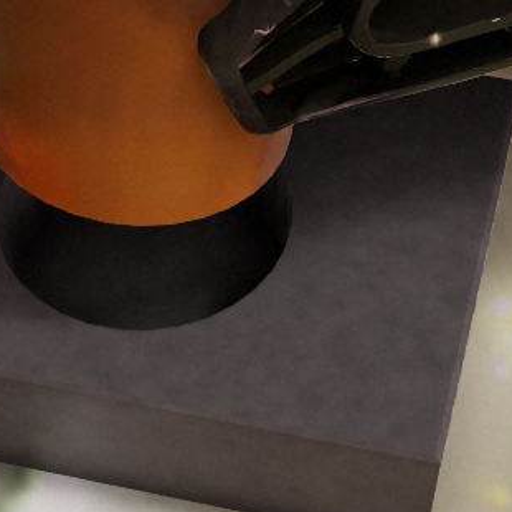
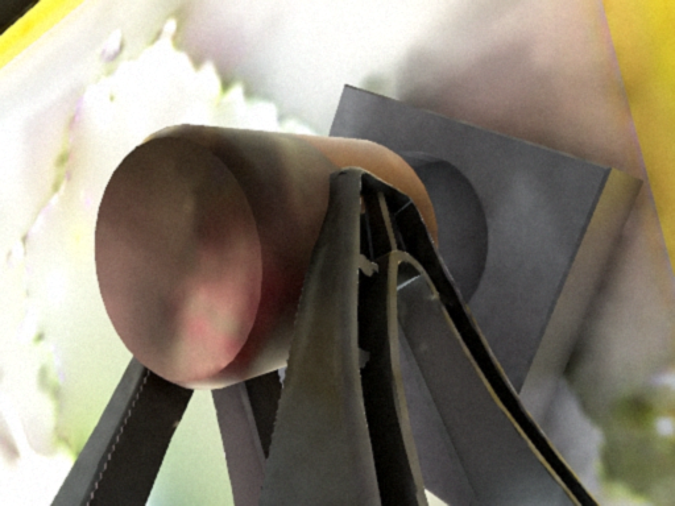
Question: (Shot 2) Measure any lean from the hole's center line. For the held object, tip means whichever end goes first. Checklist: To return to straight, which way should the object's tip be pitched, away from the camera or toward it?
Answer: The tip should be pitched 2.6° toward the camera.
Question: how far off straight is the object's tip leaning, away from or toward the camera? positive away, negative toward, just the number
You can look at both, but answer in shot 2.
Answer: +2.6°
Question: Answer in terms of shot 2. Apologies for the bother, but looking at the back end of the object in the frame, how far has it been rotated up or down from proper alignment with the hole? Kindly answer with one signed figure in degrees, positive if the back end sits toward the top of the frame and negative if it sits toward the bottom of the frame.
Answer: -6.3°
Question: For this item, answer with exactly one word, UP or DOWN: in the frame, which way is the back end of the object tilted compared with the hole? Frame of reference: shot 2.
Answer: DOWN
